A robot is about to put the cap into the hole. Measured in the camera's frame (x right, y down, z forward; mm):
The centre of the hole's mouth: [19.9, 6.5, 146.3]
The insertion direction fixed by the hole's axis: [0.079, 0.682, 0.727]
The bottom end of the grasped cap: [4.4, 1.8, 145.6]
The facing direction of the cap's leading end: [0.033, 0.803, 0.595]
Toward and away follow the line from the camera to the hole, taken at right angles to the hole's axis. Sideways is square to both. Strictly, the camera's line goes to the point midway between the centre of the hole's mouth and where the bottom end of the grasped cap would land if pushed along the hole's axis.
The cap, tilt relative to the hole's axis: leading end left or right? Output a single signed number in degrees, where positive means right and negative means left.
-2
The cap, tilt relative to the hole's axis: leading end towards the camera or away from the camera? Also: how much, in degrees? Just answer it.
Towards, 10°
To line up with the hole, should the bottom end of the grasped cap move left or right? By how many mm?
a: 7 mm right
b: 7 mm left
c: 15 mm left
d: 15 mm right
d
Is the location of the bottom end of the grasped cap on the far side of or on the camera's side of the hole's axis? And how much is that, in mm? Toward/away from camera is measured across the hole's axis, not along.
Far side, 2 mm
